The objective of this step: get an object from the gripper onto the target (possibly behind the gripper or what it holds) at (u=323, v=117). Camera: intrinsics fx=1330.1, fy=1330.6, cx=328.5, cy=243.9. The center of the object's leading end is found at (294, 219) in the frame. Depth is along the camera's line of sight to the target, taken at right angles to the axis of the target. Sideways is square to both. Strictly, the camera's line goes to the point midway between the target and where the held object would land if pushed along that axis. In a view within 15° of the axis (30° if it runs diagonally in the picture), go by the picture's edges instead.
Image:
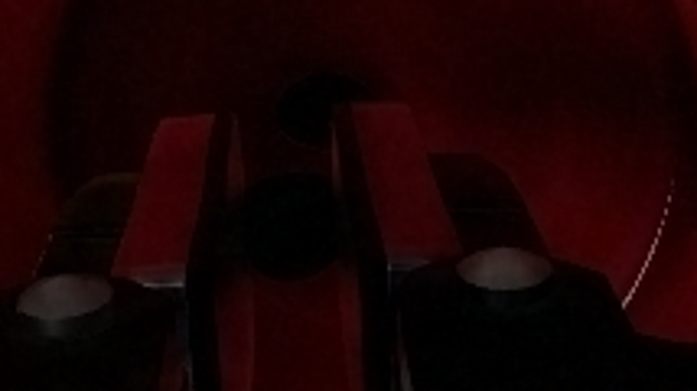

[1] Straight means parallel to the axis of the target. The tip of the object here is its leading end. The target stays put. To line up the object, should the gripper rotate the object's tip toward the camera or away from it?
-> Rotate the tip 11° toward the camera.
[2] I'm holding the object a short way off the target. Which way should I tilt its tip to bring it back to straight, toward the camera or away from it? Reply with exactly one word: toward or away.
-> toward
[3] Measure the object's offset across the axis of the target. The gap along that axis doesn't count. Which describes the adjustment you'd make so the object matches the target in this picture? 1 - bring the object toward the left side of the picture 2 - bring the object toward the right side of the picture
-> 1
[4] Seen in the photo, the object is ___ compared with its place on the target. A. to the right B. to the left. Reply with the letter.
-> A
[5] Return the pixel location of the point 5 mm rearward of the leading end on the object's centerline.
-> (290, 228)
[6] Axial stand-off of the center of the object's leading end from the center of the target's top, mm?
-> 34.4 mm
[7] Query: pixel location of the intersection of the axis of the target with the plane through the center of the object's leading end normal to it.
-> (268, 216)
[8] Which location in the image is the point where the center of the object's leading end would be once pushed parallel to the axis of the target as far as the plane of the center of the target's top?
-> (343, 119)
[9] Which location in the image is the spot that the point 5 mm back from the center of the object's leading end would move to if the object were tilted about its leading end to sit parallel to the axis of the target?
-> (285, 238)
